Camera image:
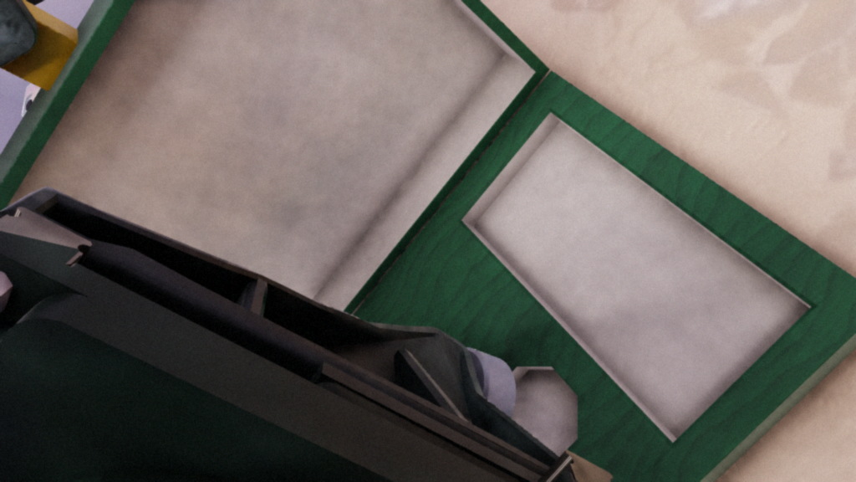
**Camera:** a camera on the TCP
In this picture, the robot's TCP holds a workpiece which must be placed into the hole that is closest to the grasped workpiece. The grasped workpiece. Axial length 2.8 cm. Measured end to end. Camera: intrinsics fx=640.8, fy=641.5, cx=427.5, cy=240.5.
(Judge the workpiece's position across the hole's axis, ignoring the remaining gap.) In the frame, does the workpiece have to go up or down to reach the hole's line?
It has to go down in the frame.

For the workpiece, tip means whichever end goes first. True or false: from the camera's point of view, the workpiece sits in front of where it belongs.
False

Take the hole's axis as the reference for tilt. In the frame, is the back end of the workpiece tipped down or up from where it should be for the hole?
up

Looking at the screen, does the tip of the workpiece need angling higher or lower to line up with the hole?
Higher

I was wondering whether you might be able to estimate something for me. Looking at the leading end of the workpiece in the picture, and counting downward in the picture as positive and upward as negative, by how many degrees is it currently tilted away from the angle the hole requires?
+7°

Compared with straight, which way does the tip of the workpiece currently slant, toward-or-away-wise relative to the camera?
Toward the camera
